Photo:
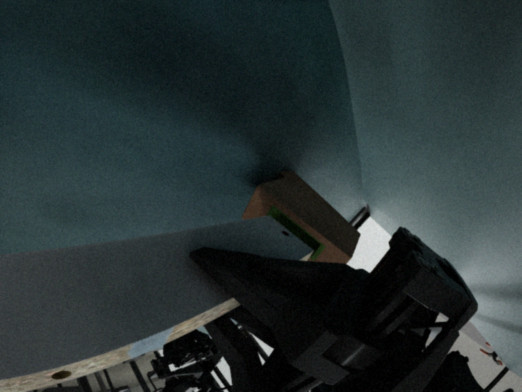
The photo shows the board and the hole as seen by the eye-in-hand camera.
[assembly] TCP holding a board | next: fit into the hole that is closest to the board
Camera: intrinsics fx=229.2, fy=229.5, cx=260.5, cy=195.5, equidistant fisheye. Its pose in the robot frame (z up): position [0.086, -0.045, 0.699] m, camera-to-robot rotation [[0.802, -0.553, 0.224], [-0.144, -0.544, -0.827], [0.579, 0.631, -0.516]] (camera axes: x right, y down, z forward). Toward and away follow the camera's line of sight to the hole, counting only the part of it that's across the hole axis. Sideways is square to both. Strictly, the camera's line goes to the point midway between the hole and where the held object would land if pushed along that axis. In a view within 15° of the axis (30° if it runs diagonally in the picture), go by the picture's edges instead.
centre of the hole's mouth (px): (293, 232)
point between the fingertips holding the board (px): (199, 267)
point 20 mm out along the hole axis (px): (284, 240)
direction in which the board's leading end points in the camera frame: [0.58, -0.03, 0.82]
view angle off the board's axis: 31°
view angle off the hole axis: 30°
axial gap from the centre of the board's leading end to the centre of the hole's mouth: 13.2 mm
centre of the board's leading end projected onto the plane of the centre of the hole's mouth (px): (292, 234)
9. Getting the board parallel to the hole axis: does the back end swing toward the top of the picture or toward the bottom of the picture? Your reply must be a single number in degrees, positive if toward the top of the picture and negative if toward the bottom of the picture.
-9
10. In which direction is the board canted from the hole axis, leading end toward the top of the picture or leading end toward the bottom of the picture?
down
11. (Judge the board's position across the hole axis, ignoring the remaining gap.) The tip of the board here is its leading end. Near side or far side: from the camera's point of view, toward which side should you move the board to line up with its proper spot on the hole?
Near side
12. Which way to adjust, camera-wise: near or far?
Near.
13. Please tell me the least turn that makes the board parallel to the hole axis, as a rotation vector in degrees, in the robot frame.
[7, 5, 5]
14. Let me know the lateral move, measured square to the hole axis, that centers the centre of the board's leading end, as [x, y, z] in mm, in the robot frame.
[1.1, 1.2, -0.1]
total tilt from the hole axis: 10°
